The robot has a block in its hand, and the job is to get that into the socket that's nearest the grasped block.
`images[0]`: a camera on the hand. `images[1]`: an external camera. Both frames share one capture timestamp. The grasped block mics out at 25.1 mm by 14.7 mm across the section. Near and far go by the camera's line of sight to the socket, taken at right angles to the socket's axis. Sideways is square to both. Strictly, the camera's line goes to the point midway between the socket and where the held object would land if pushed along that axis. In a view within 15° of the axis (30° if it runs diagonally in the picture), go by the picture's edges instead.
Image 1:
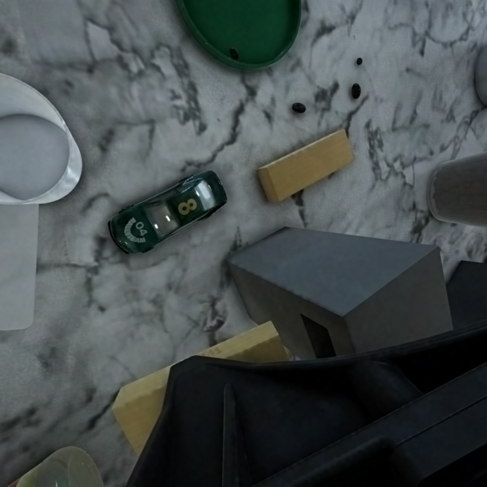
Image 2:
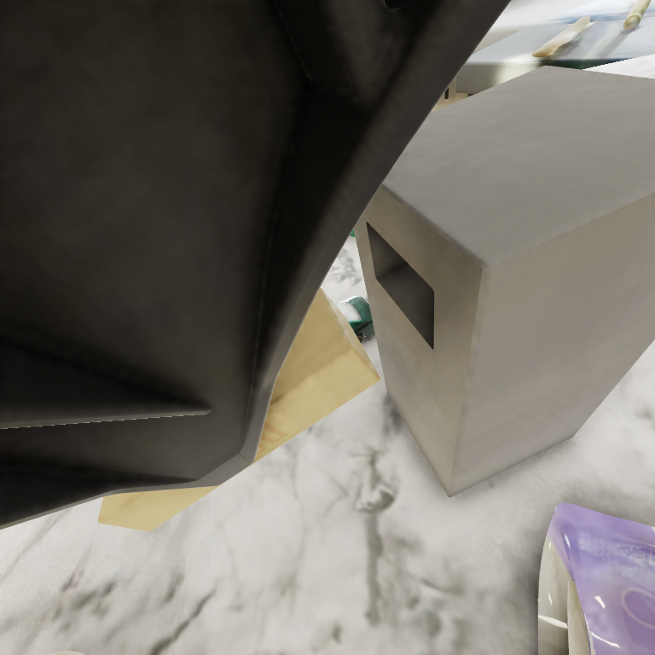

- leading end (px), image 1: (284, 350)
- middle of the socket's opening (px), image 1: (321, 346)
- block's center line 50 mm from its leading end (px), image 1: (180, 397)
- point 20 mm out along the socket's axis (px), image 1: (286, 373)
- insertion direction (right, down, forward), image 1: [0.83, -0.44, 0.33]
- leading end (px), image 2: (349, 330)
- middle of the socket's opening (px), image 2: (398, 282)
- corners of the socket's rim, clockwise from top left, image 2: (365, 220), (434, 290), (433, 351), (375, 278)
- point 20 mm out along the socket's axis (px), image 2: (316, 319)
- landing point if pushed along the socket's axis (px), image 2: (397, 308)
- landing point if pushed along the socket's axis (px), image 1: (306, 334)

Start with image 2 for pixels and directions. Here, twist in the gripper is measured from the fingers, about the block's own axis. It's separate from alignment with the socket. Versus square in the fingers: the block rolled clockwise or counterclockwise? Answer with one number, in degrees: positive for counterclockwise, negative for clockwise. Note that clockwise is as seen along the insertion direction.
8

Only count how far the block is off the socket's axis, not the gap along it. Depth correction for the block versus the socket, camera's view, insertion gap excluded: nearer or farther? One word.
nearer

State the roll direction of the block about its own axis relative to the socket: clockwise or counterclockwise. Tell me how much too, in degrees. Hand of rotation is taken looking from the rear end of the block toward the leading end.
counterclockwise, 6°

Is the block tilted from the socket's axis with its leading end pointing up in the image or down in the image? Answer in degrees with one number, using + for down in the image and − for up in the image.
-11

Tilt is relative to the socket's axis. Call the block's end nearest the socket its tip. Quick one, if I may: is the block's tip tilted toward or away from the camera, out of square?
Toward

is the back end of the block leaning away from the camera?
yes

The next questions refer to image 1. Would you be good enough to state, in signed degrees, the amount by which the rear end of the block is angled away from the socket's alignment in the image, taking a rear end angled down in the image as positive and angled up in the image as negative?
-11°

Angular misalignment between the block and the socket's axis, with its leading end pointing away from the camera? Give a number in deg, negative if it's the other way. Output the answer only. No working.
-12

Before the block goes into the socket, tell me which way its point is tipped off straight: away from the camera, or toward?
Toward
